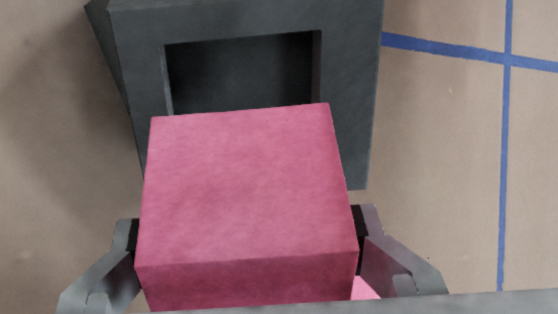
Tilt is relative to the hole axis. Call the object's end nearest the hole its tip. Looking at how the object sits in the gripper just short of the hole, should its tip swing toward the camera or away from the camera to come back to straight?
Its tip should swing 12° away from the camera.
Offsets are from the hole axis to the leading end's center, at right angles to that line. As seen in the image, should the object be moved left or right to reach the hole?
Right
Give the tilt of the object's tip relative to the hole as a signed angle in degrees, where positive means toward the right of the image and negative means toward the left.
+2°
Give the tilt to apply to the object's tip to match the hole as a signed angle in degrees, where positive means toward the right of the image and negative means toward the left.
-2°
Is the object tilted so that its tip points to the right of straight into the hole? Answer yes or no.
yes
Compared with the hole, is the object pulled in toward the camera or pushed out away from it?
Pushed out
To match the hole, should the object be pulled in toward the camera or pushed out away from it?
Pulled in
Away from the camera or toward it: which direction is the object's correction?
Toward the camera.
